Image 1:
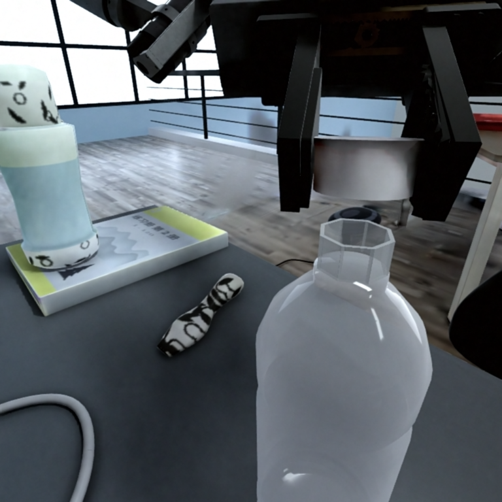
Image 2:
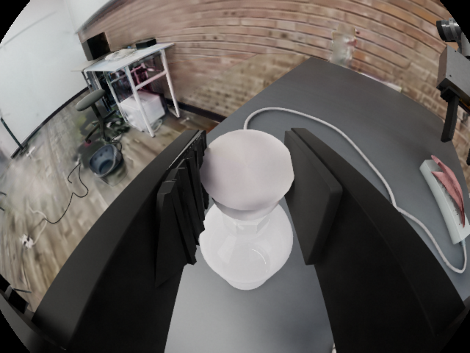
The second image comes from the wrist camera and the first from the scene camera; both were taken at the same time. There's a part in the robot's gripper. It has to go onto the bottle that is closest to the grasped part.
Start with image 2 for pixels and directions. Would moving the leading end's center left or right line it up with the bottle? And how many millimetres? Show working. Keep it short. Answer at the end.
Leading end at (246, 185), bottle at (245, 202)
Gap along the axis ≈ 15.0 mm
Pushed straight on, it lands at (246, 202)
Its miss has a component of 0.7 px right
Scale that way ≈ 2.0 px/mm
Offset = 0.7 / 2.0 = 0.4 mm
Answer: 0.4 mm left
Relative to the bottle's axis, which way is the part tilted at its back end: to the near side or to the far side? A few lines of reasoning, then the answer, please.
Leading end at (246, 185)
10 mm back along its center line: (246, 173)
If it were straight, that would be at (246, 170)
The difference has a component of 2.5 px to the near side
At about 2.03 px/mm, that's 2.5 / 2.03 = 1.2 mm
Its back end leans asin(1.2 / 10) = 7° that way, so its leading end points to the far side
Answer: near side
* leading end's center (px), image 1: (361, 190)
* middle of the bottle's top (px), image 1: (356, 232)
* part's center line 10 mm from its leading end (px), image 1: (364, 159)
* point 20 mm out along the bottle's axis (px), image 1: (364, 175)
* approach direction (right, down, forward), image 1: [0.01, 0.89, 0.46]
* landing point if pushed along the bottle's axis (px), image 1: (354, 232)
